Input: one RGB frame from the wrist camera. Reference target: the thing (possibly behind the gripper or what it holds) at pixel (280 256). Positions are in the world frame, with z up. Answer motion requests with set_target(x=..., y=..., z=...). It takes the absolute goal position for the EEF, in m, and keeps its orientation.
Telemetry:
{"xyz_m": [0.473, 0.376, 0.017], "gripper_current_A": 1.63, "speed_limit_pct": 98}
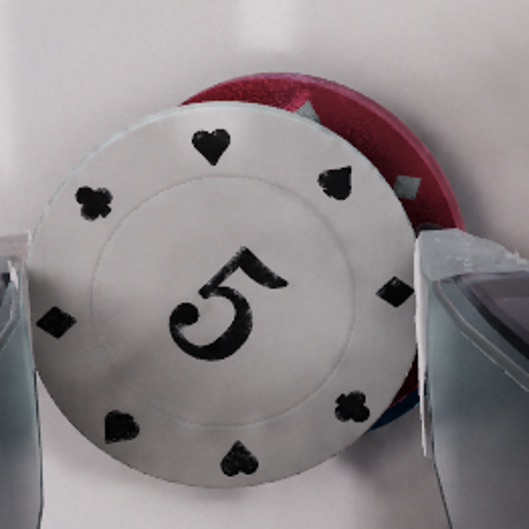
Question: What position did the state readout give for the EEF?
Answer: [0.473, 0.376, 0.017]
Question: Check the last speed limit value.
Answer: 98%
